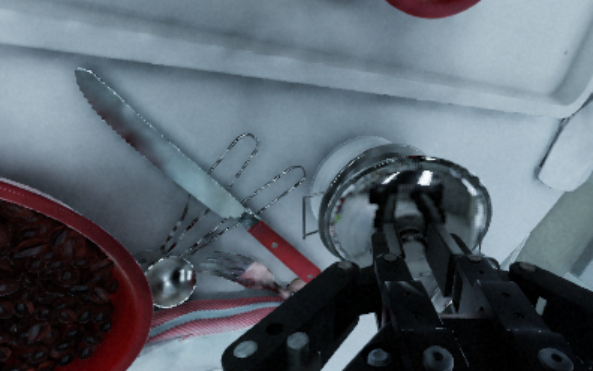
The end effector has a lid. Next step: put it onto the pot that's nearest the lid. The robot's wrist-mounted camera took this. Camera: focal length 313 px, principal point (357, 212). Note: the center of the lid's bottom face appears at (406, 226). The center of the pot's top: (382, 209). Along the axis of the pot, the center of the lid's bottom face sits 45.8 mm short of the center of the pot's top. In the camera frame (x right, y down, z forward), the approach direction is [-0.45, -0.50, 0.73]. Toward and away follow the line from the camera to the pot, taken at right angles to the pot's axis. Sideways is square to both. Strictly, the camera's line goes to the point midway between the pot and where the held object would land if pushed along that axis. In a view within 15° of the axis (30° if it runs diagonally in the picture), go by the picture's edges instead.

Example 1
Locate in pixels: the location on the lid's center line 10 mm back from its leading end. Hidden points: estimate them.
(408, 238)

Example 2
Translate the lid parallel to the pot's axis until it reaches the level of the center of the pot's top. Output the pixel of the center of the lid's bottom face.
(368, 190)

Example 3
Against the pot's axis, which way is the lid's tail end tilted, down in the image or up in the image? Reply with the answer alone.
Down

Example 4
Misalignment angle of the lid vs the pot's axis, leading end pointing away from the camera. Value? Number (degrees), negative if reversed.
12

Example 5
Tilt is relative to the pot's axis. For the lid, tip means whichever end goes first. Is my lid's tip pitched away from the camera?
Yes.

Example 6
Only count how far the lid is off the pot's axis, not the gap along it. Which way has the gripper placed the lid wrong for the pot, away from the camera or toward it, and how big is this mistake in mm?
Toward the camera, 22.7 mm.

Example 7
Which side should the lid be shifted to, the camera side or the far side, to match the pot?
The far side, 22.7 mm.
